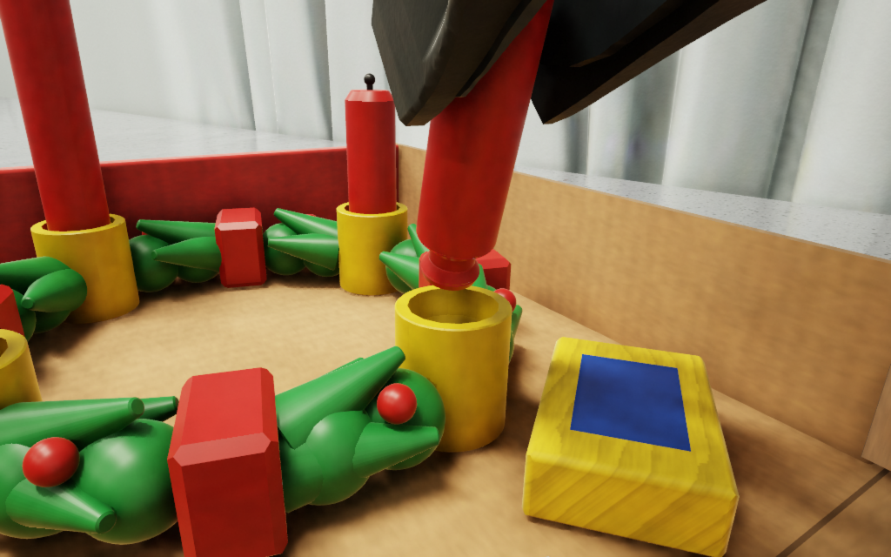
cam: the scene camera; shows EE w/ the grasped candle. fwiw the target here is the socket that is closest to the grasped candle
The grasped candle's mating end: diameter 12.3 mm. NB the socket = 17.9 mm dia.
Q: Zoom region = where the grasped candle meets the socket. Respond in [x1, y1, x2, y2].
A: [320, 70, 690, 440]
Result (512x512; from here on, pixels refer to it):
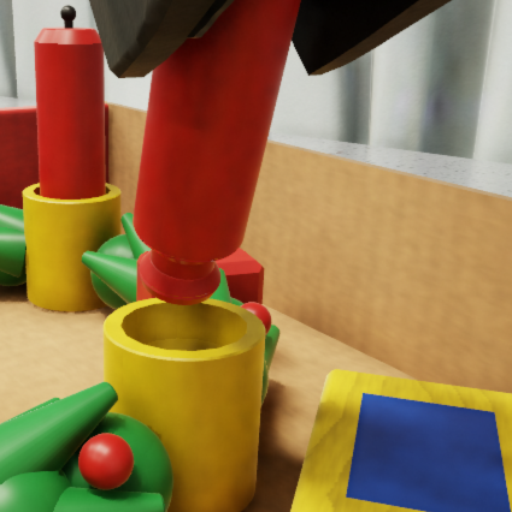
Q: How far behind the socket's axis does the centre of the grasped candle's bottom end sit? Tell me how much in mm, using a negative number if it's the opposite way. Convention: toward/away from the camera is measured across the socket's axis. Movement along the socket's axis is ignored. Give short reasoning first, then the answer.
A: Lower end at (178, 282), socket at (184, 324)
Gap along the axis ≈ 5.3 mm
Pushed straight in, it lands at (177, 314)
Its miss has a component of 9.5 px away from the viewer
Scale that way ≈ 2.54 px/mm
Offset = 9.5 / 2.54 = 3.7 mm
Answer: +3.7
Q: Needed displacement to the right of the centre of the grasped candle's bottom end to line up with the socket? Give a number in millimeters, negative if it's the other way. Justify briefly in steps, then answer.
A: Lower end at (178, 282), socket at (184, 324)
Gap along the axis ≈ 5.3 mm
Pushed straight in, it lands at (177, 314)
Its miss has a component of 7.0 px to the left
Scale that way ≈ 6.66 px/mm
Offset = 7.0 / 6.66 = 1.1 mm
Answer: +1.1
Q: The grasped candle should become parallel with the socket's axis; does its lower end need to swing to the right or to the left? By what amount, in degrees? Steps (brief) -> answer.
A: Lower end at (178, 282)
30 mm back along its center line: (212, 99)
If it were straight, that would be at (183, 77)
The difference has a component of 28.9 px to the right
At about 7.57 px/mm, that's 28.9 / 7.57 = 3.8 mm
Its tail end leans asin(3.8 / 30) = 7° that way, so its lower end points to the left
Answer: 7° right
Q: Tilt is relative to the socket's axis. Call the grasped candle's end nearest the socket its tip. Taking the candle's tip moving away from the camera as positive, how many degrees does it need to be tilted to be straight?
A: -18°
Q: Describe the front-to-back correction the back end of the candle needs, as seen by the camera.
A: Leaning away from the camera
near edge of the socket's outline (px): (184, 350)
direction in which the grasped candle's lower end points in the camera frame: [-0.14, 0.77, 0.62]
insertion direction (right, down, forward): [-0.02, 0.94, 0.35]
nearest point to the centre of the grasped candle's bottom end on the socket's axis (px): (185, 291)
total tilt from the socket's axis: 20°
